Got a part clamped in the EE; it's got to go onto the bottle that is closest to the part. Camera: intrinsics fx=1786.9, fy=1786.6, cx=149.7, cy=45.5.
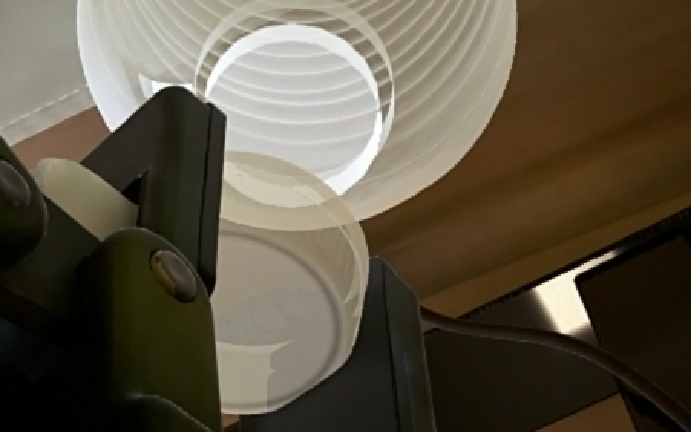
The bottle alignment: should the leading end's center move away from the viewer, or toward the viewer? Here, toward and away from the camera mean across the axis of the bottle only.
Toward
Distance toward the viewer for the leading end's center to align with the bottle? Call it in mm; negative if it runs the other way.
6
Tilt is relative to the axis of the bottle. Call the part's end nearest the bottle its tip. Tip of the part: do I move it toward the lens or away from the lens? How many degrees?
Away from the lens, 12°
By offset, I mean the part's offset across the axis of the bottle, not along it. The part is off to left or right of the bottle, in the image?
Left
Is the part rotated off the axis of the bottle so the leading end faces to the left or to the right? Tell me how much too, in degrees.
Right, 5°
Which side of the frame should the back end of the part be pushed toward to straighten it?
Right
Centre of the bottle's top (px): [291, 125]
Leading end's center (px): [241, 255]
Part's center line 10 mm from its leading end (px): [229, 313]
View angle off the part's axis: 38°
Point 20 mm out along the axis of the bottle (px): [289, 191]
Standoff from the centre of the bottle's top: 25 mm
